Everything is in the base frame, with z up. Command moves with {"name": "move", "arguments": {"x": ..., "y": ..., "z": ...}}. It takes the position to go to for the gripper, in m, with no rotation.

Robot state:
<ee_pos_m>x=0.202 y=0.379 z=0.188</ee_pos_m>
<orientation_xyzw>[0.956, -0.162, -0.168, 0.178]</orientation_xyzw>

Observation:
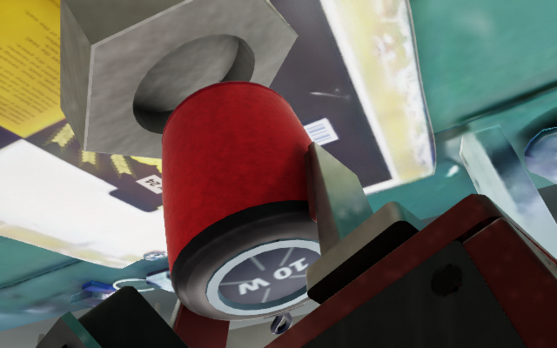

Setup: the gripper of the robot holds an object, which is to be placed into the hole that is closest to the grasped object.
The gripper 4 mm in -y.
{"name": "move", "arguments": {"x": 0.202, "y": 0.375, "z": 0.188}}
